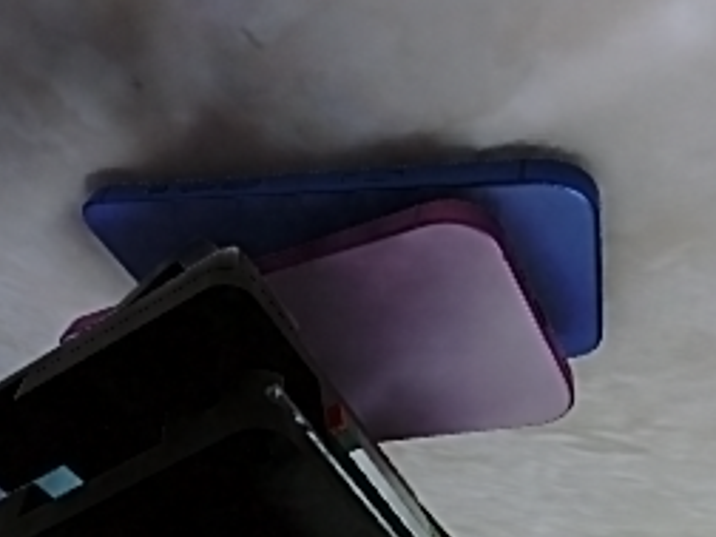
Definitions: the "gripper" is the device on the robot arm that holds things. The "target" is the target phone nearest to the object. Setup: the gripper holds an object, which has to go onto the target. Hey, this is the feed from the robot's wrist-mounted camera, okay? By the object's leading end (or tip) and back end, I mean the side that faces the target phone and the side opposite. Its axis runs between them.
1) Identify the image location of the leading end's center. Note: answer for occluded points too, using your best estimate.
(289, 355)
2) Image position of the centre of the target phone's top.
(319, 279)
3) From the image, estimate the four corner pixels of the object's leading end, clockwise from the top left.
(56, 322), (483, 181), (586, 396), (183, 448)
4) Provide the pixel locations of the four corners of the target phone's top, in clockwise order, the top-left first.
(62, 201), (599, 178), (601, 365), (177, 331)
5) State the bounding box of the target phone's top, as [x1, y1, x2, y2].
[62, 178, 601, 365]
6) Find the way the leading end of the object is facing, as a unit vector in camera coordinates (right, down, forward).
[0.27, -0.65, 0.71]
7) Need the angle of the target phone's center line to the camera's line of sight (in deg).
57°
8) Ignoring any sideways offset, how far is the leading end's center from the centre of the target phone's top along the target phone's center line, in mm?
18.1 mm
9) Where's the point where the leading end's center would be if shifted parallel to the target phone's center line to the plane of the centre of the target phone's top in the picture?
(306, 305)
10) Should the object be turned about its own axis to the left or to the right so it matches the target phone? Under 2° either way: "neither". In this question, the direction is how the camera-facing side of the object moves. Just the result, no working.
right
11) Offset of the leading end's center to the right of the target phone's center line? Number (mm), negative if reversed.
-1.0
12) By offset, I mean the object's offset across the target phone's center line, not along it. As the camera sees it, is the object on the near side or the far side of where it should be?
the far side
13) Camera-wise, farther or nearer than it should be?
Farther
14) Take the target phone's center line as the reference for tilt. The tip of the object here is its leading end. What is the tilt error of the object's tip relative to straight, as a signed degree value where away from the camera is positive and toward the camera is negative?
+13°
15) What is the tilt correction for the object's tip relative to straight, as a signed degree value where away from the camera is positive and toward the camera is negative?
-13°
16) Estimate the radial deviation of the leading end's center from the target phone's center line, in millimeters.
16.7 mm
